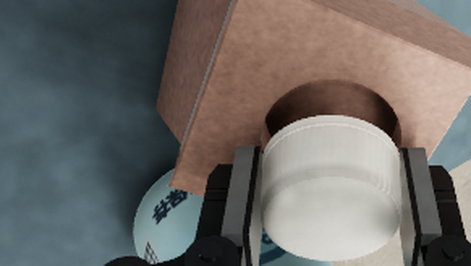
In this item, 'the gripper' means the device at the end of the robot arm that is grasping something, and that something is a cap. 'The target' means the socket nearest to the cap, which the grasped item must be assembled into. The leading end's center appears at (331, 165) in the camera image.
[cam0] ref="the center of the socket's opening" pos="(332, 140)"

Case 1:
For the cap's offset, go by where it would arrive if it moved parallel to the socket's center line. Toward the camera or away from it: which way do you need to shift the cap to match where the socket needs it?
Toward
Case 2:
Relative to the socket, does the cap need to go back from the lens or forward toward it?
Forward toward the lens, 4.5 mm.
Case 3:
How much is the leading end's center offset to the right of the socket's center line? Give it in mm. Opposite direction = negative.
-0.3
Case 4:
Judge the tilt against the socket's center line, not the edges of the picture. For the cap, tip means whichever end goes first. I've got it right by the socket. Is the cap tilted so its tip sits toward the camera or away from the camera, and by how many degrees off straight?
Tip toward the camera, 9.7°
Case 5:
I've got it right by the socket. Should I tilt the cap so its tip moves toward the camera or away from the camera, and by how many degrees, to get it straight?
Tip away from the camera, 9.7°
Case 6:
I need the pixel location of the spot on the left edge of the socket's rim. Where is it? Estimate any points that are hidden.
(261, 141)
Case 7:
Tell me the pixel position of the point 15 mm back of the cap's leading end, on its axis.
(331, 205)
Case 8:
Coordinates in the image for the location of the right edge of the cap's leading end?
(400, 165)
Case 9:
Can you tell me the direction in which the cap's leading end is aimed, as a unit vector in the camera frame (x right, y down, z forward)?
[-0.05, -0.76, 0.65]
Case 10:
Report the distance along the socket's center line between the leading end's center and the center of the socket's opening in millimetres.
6.1 mm
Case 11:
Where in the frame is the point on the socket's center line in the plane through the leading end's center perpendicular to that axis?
(332, 153)
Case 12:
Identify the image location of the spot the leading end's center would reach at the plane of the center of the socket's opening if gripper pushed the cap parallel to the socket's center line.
(331, 153)
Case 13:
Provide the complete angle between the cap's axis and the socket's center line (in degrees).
9.7°
